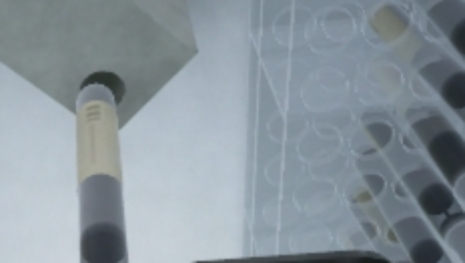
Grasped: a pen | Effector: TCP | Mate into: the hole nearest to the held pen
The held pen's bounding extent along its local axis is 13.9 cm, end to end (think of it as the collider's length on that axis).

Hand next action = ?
Tilt the pen's back end 4 degrees away from the camera, pivoting on its leading end. Shift the pen 1.9 mm right. Then slide it straight in.
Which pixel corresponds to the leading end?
(95, 97)
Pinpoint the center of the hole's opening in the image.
(102, 91)
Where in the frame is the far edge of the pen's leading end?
(96, 113)
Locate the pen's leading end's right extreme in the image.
(113, 96)
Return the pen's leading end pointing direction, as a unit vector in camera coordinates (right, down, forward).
[-0.02, -0.62, 0.78]
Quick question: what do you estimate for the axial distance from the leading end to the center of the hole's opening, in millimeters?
3.0 mm
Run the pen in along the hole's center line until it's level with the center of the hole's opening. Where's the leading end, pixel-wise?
(95, 91)
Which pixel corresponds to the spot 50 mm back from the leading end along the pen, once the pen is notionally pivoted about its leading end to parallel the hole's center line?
(103, 222)
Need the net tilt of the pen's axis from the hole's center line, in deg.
4 degrees
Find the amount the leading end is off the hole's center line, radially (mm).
1.9 mm
